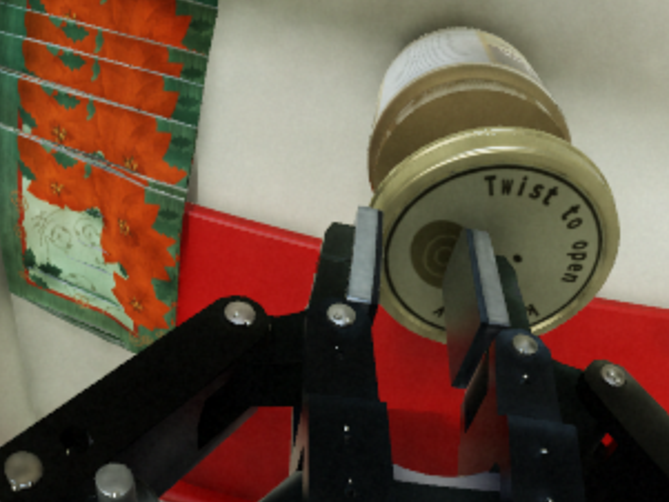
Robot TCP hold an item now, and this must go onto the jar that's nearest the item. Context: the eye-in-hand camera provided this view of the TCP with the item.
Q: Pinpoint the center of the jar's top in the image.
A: (475, 186)
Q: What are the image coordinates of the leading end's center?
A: (491, 241)
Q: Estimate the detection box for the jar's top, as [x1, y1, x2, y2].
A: [373, 89, 574, 270]
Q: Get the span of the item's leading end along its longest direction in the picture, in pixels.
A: 256
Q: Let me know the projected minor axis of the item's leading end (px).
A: 201
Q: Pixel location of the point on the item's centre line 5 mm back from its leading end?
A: (493, 252)
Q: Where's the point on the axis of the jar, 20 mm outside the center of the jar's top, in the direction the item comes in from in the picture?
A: (482, 216)
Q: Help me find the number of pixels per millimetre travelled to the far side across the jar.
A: 2.7
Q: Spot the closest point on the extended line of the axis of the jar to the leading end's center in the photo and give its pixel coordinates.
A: (485, 233)
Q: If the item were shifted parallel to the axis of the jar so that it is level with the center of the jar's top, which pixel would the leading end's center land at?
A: (480, 193)
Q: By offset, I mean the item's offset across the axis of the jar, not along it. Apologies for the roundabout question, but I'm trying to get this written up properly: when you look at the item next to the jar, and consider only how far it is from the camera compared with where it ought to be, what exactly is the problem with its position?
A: It's too far from the camera
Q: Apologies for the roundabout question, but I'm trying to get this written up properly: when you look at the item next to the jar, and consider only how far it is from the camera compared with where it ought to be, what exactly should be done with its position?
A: Move it closer to the camera
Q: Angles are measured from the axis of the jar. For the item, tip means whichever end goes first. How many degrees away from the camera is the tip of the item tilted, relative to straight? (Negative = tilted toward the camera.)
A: -6°
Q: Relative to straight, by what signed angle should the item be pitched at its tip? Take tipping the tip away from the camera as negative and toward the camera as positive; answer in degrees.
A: -6°
